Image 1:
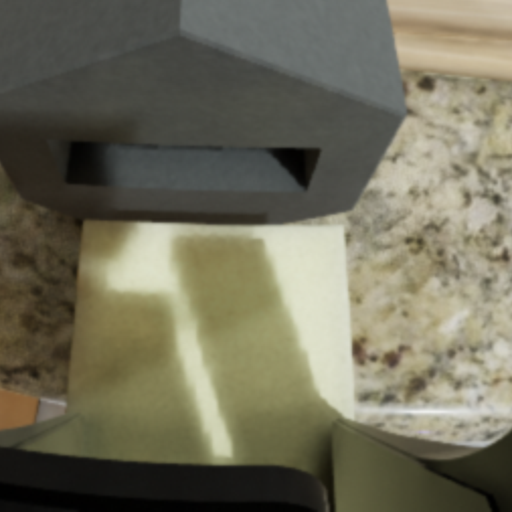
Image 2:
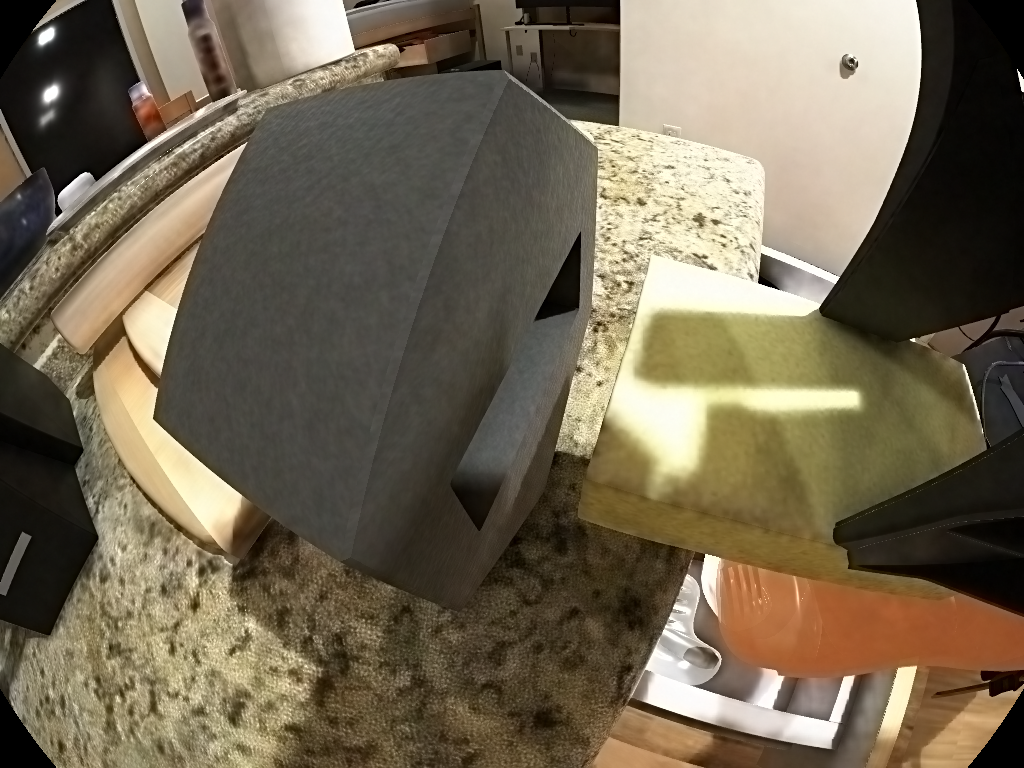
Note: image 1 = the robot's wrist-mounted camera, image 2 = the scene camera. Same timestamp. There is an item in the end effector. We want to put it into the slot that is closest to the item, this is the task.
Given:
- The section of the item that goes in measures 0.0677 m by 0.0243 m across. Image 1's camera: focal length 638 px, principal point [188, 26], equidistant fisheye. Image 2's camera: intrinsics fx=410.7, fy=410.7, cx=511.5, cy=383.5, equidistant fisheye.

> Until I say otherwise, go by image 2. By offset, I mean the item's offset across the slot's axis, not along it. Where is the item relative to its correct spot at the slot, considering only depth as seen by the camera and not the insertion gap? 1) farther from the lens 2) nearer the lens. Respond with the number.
1
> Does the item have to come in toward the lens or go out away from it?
in
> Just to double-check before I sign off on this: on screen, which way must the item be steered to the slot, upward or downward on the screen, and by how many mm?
Downward, 3.9 mm
